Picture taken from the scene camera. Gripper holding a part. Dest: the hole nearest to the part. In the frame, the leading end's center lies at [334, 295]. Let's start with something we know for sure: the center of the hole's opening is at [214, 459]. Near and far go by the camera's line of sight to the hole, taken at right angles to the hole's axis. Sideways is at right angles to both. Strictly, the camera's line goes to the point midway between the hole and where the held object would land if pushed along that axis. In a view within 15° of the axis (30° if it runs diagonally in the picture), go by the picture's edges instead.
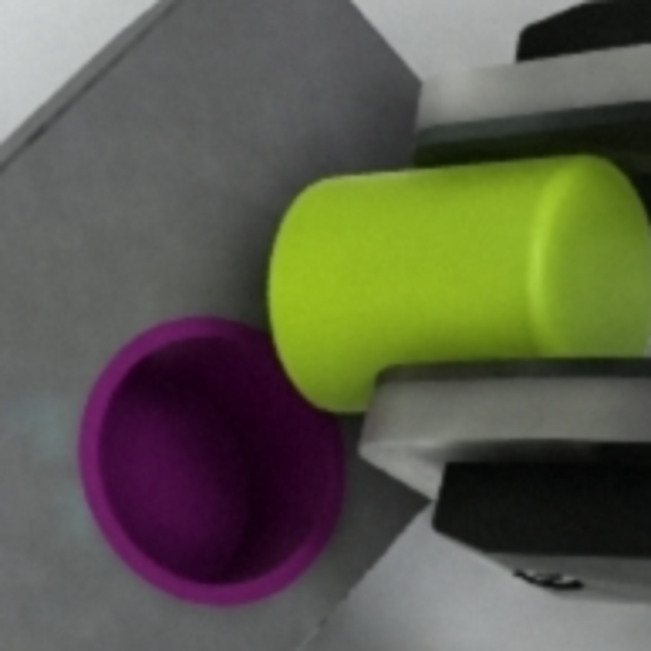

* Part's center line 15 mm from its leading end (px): [494, 289]
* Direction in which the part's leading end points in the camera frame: [-0.72, -0.01, 0.70]
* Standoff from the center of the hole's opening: 7.9 mm
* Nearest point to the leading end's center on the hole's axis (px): [258, 442]
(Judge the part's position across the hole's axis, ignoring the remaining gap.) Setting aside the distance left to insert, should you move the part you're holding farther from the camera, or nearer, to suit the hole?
Nearer
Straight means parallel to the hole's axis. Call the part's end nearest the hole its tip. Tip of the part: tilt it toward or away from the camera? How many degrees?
Away, 21.6°
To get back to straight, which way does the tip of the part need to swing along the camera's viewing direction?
Away from the camera
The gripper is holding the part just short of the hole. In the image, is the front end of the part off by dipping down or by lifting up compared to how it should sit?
up
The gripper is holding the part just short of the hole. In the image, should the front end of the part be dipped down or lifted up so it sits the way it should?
down
